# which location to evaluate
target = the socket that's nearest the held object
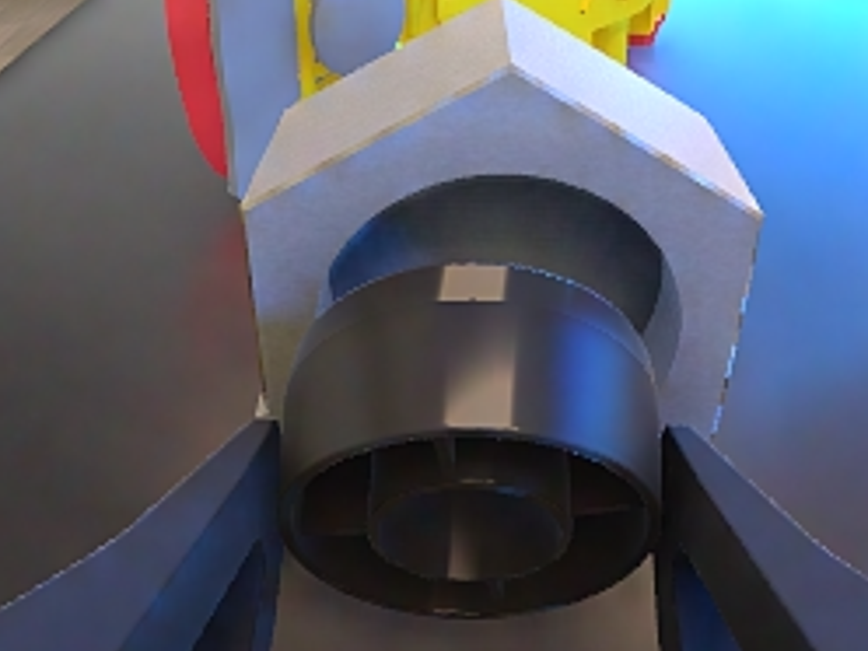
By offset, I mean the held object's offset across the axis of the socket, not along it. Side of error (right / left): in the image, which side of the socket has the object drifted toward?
Left
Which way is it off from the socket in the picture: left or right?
Left
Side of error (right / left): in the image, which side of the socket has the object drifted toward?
Left
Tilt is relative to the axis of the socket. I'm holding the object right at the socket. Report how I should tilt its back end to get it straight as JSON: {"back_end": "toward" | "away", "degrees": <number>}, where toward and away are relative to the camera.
{"back_end": "toward", "degrees": 11}
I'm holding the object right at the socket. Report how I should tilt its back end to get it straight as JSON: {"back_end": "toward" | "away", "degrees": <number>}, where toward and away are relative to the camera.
{"back_end": "toward", "degrees": 11}
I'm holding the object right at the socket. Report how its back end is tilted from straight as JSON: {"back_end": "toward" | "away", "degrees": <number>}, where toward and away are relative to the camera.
{"back_end": "away", "degrees": 11}
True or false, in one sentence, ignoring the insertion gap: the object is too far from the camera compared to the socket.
True, it is too far from the camera.
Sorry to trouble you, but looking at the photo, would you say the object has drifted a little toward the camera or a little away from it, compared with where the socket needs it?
away
